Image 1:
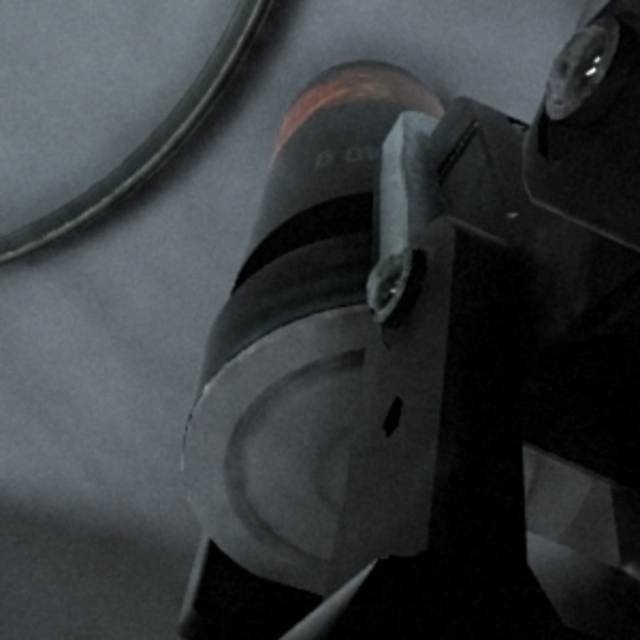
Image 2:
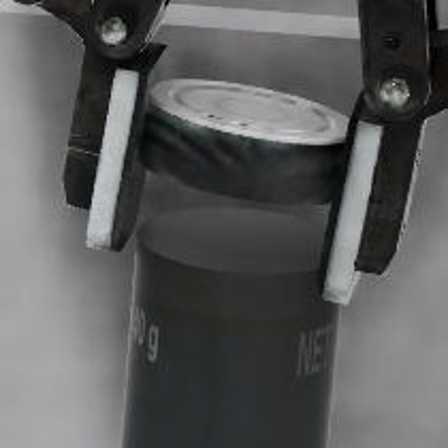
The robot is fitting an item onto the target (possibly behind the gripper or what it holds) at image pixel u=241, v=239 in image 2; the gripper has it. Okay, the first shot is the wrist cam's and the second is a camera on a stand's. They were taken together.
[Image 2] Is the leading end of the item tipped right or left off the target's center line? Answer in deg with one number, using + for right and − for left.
-6
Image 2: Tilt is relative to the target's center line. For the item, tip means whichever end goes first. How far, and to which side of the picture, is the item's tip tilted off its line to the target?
6° to the left
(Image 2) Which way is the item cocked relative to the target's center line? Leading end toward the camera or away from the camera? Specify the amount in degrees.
4 deg toward
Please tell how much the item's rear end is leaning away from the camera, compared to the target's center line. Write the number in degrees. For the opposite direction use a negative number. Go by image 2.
4
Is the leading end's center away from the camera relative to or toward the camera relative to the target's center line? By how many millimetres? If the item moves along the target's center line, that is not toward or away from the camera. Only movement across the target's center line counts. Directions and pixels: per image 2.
1.1 mm toward
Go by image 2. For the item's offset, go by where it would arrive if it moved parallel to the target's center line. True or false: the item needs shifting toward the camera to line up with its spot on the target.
False
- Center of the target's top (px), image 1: (379, 335)
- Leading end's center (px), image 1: (379, 385)
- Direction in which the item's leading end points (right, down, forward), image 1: [0.00, -0.46, 0.89]
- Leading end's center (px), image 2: (239, 174)
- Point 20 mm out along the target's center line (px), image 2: (250, 139)
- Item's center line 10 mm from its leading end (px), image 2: (249, 123)
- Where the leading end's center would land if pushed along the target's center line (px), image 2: (234, 241)
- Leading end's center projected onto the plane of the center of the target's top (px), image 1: (375, 324)
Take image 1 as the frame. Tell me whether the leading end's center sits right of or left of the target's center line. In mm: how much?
0.4 mm left
